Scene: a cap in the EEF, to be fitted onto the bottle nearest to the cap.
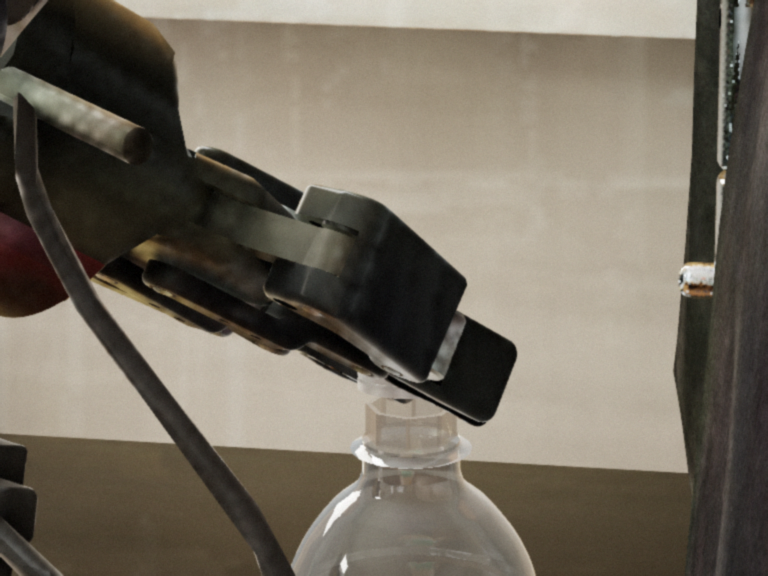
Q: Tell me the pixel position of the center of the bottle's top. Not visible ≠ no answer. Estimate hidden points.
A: (410, 404)

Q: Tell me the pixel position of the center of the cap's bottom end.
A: (414, 387)

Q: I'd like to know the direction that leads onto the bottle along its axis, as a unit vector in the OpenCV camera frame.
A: [0.00, 0.96, 0.29]

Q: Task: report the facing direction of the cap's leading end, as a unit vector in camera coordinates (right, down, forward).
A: [0.02, 0.98, 0.17]

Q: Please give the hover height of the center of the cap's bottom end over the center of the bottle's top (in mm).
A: 6 mm

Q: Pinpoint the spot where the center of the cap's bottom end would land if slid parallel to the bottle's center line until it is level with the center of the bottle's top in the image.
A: (414, 410)

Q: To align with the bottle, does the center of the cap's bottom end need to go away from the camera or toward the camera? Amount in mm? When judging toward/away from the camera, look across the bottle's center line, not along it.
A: away, 5 mm

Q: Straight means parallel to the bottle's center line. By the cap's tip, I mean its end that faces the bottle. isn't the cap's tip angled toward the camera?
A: yes

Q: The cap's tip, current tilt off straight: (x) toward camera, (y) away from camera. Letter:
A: x

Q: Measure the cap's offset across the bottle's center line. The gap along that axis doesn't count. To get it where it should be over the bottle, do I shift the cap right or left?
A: left

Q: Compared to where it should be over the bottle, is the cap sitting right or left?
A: right
